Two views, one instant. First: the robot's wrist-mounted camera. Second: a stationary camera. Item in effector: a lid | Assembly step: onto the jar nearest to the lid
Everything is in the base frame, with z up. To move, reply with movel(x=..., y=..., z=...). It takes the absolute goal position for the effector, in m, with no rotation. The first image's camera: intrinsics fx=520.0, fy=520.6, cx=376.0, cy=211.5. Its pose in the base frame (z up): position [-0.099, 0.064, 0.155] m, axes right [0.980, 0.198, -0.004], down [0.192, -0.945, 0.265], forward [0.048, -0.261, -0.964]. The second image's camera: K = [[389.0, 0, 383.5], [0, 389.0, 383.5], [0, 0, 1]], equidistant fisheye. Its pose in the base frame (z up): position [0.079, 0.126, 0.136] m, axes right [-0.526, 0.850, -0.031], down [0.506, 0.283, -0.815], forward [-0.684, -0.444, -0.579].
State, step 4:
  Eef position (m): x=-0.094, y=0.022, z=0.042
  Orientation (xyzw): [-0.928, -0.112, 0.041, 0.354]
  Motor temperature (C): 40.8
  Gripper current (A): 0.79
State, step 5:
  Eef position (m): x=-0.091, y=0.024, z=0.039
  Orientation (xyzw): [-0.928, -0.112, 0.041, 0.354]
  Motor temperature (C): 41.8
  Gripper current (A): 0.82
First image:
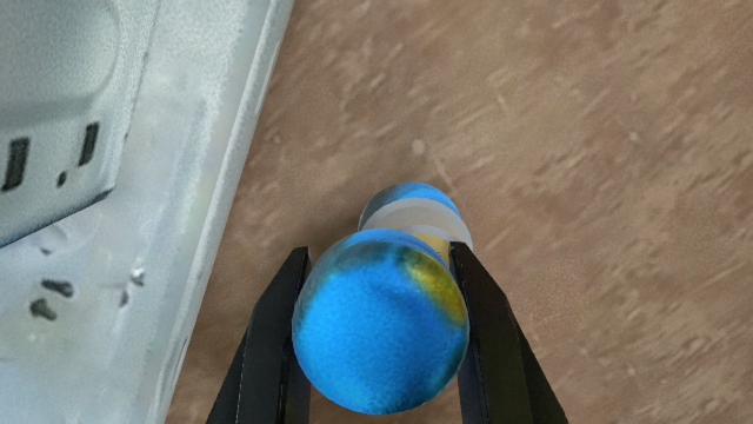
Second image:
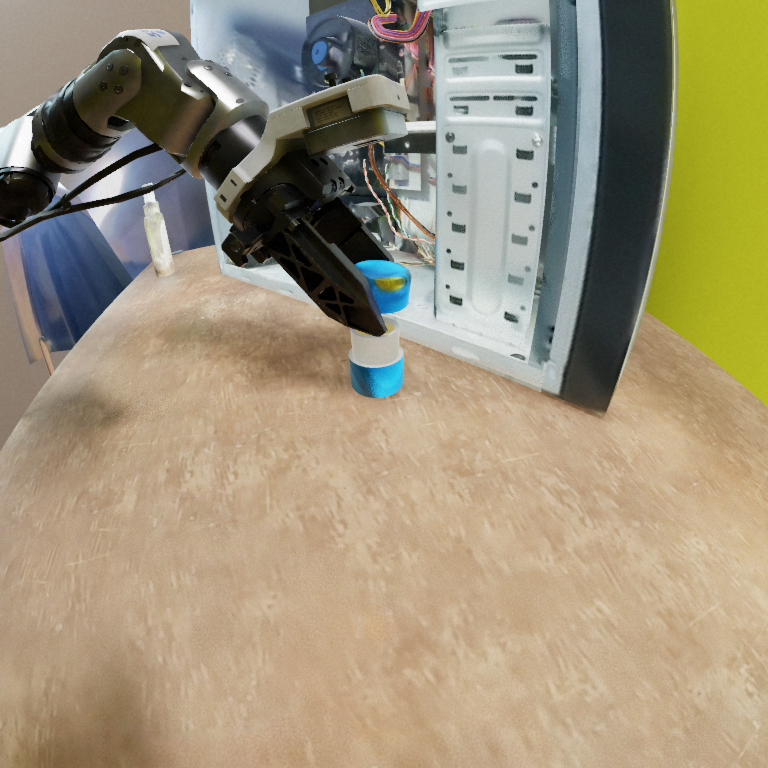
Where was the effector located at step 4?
x=-0.094, y=0.022, z=0.042

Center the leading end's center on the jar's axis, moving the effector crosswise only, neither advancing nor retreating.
movel(x=-0.082, y=0.027, z=0.039)

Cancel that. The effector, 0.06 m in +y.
movel(x=-0.091, y=0.084, z=0.039)
